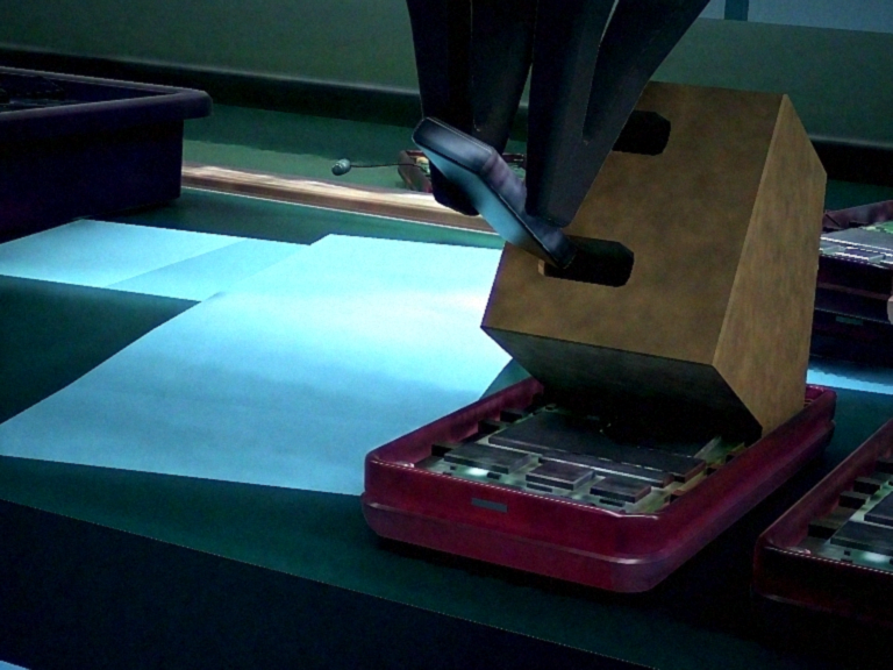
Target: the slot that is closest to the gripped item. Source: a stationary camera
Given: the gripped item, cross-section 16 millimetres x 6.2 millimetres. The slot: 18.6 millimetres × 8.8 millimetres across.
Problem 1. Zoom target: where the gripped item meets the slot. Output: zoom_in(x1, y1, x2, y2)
zoom_in(420, 70, 690, 340)
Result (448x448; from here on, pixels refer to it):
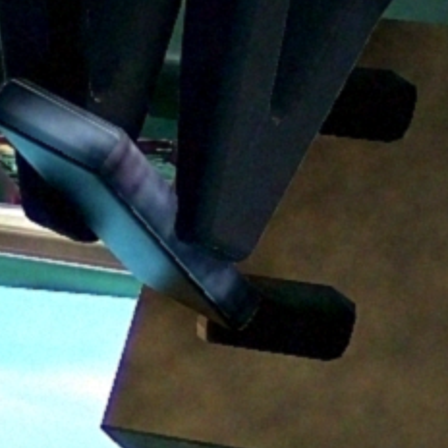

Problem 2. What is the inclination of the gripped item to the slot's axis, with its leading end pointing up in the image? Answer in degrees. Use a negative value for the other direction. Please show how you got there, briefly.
Leading end at [200, 289]
30 mm back along its center line: [107, 183]
If it were straight, that would be at [103, 181]
The difference has a component of 3.1 px down in the image
At about 8.75 px/mm, that's 3.1 / 8.75 = 0.4 mm
Its rear end leans asin(0.4 / 30) = 1° that way, so its leading end points up in the image
Final answer: 1

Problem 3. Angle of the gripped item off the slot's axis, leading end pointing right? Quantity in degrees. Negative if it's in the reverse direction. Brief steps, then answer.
Leading end at [200, 289]
30 mm back along its center line: [107, 183]
If it were straight, that would be at [103, 181]
The difference has a component of 3.9 px right
At about 9.16 px/mm, that's 3.9 / 9.16 = 0.4 mm
Its rear end leans asin(0.4 / 30) = 1° that way, so its leading end points left
Final answer: -1

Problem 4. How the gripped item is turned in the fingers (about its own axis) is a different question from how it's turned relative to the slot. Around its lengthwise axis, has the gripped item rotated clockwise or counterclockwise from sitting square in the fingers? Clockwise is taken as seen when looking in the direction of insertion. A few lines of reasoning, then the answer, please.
Across its leading end, its midline runs from [187, 309] to [213, 269]
Square in the fingers, that would run from [194, 311] to [206, 266]
So it's rolled about 19° clockwise
Final answer: clockwise

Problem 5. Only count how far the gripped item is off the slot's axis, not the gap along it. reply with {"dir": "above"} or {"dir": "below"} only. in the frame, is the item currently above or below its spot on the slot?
{"dir": "above"}

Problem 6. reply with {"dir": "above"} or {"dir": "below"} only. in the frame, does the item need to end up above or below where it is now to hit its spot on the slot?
{"dir": "below"}

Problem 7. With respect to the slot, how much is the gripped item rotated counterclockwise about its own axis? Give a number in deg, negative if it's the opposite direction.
-18

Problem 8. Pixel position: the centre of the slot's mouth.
[276, 315]

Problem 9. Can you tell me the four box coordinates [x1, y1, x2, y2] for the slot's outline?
[197, 274, 356, 360]

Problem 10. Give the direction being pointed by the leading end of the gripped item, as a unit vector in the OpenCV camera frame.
[0.37, 0.32, 0.87]

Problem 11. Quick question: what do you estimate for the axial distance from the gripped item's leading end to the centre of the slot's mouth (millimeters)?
4.1 mm

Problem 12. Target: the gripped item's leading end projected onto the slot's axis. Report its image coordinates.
[265, 301]

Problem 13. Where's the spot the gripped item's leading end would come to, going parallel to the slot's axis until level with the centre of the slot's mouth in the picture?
[212, 302]

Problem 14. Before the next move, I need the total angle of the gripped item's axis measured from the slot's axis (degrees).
1°
